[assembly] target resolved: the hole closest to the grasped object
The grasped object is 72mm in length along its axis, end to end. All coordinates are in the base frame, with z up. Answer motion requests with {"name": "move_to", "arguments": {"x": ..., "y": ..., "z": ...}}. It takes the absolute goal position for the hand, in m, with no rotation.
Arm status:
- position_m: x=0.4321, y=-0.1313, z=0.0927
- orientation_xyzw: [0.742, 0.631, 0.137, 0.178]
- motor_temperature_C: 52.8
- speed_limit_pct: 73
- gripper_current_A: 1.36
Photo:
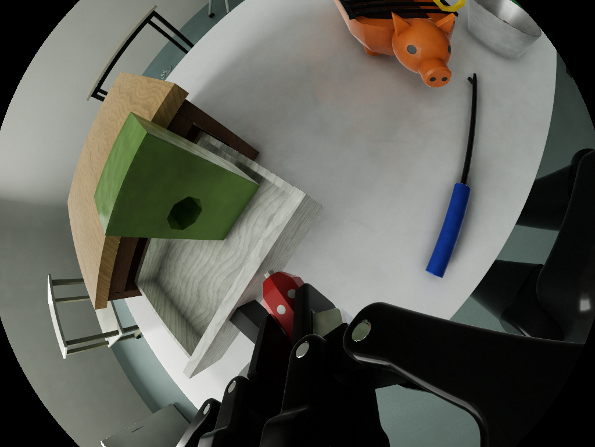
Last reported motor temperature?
52.8 C
